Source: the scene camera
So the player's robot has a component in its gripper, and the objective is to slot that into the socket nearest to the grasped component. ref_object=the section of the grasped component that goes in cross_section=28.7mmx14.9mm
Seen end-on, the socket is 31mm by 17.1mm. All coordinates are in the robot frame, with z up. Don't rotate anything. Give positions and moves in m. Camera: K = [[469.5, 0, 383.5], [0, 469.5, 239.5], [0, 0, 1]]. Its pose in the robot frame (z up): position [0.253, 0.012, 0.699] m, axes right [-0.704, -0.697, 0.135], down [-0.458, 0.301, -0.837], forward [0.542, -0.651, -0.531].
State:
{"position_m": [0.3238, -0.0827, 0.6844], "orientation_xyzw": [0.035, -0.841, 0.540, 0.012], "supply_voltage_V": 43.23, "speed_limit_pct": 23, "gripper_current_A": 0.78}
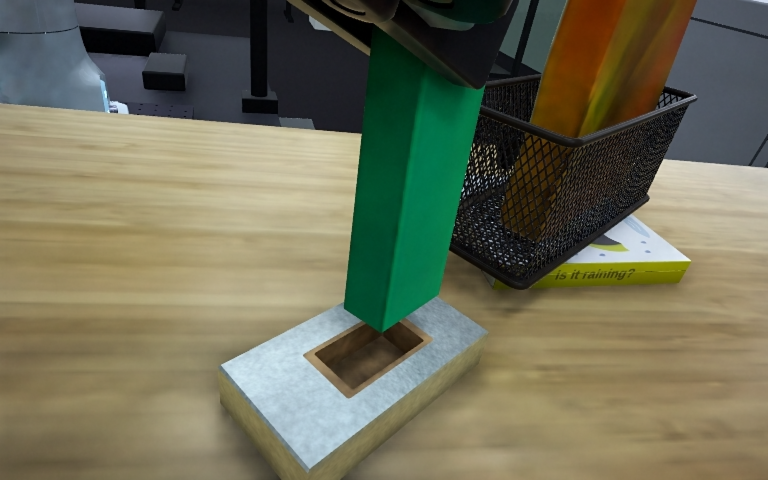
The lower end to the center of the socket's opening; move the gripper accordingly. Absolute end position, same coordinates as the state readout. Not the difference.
[0.3226, -0.0744, 0.6713]
